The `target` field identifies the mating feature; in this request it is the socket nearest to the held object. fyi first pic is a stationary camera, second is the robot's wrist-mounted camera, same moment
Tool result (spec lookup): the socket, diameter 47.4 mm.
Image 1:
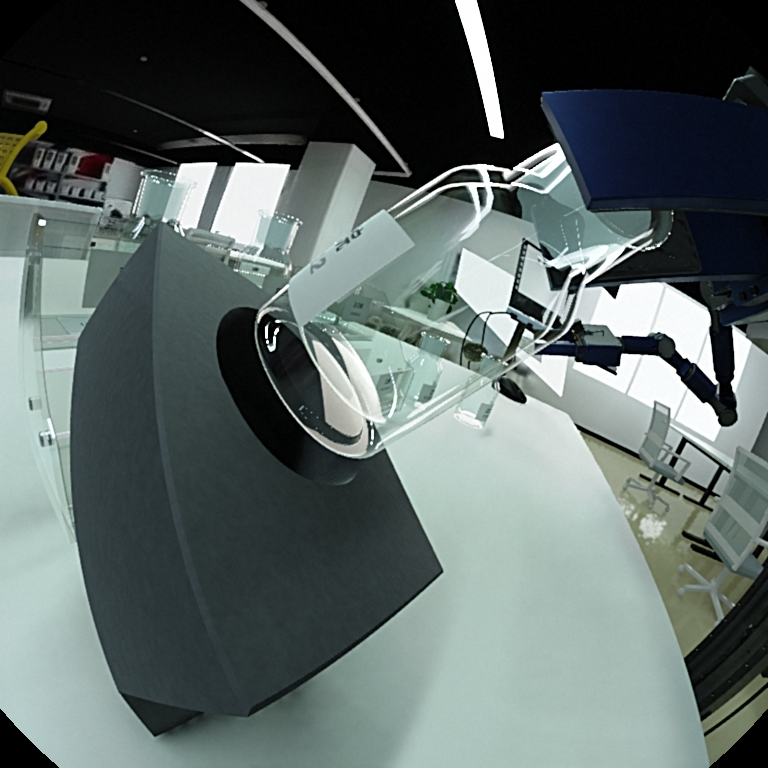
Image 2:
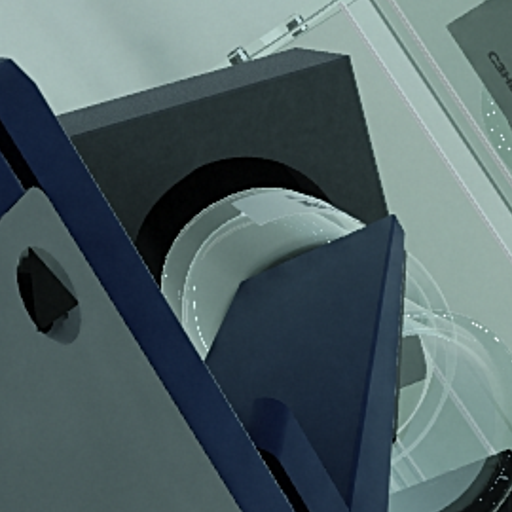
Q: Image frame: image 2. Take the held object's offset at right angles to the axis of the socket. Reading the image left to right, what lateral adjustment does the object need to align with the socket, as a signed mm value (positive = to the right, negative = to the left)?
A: -3.4 mm
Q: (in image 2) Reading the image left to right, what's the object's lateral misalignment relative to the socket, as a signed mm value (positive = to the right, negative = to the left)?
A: +3.4 mm
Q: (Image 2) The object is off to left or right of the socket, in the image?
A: Right
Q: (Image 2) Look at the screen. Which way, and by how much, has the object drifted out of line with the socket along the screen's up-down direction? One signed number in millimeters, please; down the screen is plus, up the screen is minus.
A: +3.8 mm
